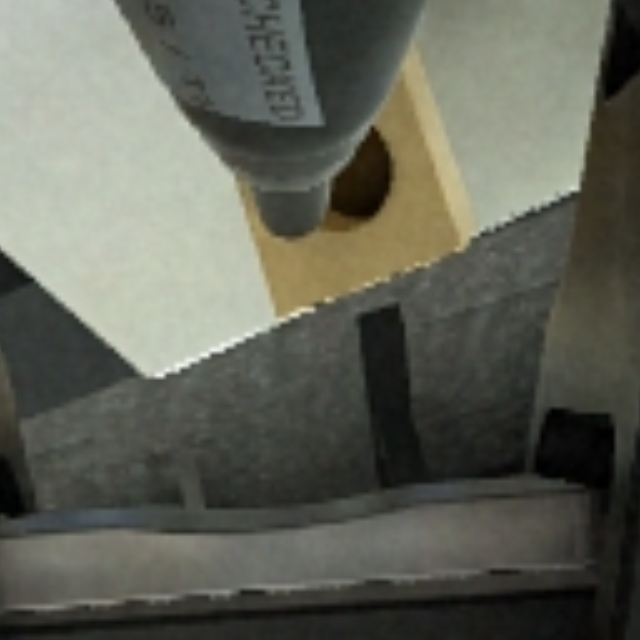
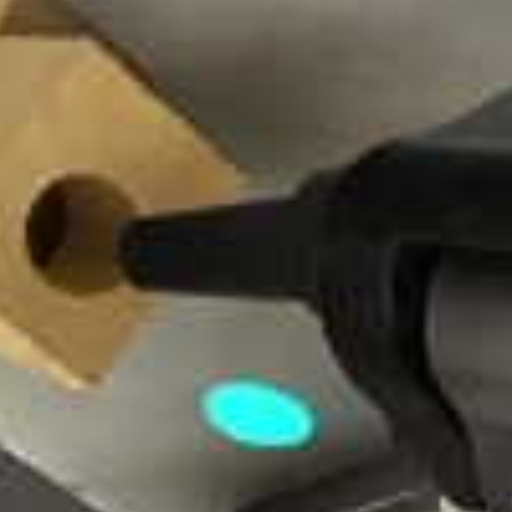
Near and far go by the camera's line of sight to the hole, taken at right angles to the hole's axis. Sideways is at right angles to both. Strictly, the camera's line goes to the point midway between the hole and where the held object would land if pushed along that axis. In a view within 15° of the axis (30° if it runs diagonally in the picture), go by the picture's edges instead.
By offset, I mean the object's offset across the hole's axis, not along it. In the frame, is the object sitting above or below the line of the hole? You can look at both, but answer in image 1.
Below
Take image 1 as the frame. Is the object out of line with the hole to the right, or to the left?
left
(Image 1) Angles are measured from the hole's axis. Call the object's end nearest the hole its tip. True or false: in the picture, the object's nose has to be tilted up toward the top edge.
True
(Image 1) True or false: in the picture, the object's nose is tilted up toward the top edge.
False
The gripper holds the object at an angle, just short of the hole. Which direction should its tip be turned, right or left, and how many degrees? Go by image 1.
Right, 7 degrees
